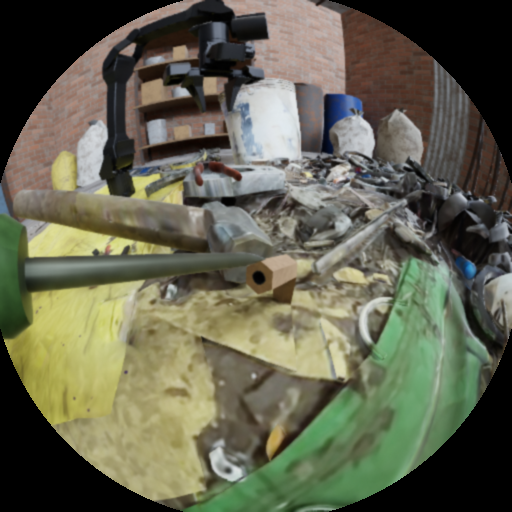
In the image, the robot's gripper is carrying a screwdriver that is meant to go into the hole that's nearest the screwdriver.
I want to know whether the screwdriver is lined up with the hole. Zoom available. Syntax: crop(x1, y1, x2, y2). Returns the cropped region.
crop(190, 200, 310, 320)
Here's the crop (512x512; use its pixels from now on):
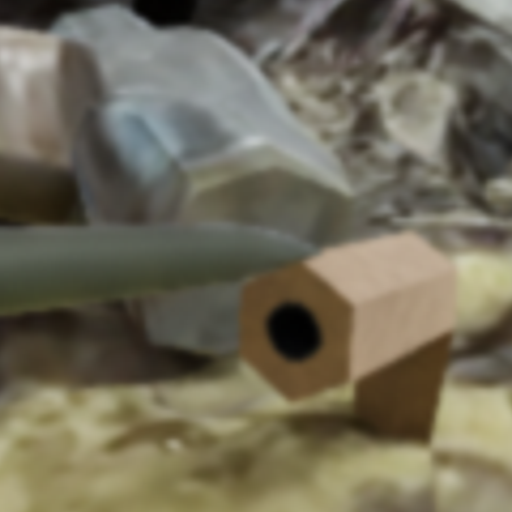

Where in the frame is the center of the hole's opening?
[293, 332]

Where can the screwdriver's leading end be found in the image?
[303, 247]

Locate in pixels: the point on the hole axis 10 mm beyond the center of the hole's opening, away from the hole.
[237, 351]

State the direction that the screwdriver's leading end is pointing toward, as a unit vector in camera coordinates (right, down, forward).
[0.45, -0.02, 0.89]

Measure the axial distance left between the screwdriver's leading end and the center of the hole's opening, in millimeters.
6 mm

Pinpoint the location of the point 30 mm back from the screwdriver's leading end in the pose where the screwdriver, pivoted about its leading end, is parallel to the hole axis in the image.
[59, 293]

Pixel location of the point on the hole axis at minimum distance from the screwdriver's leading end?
[260, 343]

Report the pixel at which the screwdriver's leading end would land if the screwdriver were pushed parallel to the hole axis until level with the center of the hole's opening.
[335, 241]

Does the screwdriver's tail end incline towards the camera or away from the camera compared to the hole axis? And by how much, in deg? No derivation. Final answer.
Towards, 8 degrees

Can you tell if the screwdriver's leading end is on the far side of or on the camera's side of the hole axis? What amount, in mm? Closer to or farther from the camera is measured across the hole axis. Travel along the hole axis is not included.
Camera's side, 8 mm
